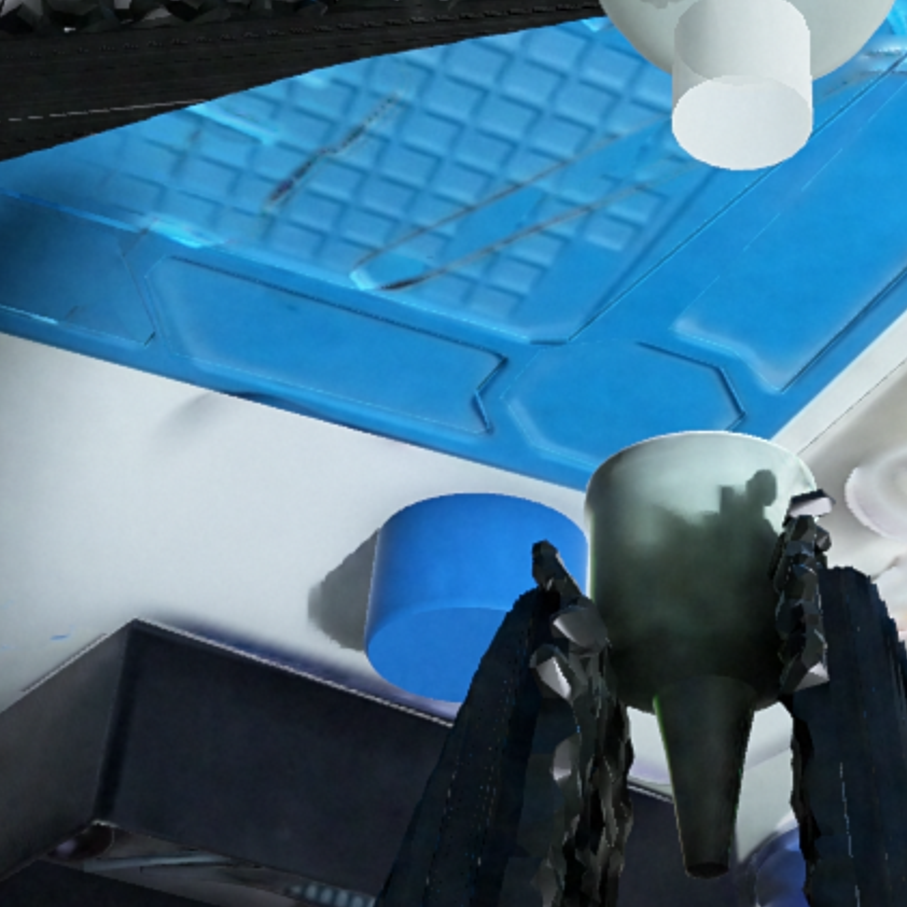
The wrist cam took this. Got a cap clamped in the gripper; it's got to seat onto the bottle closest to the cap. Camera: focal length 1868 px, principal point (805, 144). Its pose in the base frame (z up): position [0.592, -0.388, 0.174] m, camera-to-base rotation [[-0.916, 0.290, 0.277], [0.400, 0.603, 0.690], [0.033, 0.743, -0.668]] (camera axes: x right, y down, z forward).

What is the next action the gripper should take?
Shift the cap 3 mm right and 2 mm away from the camera. Then slide it straight on.
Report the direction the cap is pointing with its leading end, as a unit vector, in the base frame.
[0.02, -0.01, -1.00]
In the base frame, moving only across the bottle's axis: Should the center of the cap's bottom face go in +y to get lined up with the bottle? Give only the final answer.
Yes
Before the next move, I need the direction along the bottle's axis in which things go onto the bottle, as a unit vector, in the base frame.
[0.00, 0.00, -1.00]
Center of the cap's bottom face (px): (701, 495)
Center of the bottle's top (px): (742, 123)
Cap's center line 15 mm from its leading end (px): (706, 718)
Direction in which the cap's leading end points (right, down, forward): [-0.06, -0.74, 0.67]
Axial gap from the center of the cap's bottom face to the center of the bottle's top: 34 mm
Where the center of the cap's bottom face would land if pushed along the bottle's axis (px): (703, 106)
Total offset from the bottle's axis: 4 mm
